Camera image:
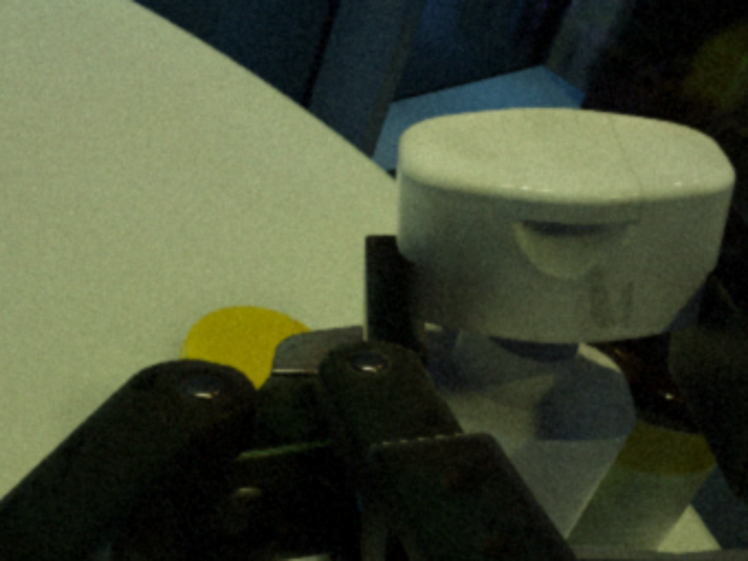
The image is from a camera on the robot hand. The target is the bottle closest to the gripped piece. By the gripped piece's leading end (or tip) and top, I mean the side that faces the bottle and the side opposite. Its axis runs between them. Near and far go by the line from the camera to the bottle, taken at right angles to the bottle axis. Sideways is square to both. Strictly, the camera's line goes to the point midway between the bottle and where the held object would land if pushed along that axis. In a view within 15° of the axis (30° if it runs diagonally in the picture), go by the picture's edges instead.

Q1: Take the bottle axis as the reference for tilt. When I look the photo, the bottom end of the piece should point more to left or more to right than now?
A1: left

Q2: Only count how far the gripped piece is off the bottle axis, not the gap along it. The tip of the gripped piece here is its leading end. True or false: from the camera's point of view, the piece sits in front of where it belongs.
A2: True

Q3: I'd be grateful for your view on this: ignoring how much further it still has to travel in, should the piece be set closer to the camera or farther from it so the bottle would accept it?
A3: farther

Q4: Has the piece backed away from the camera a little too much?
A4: No
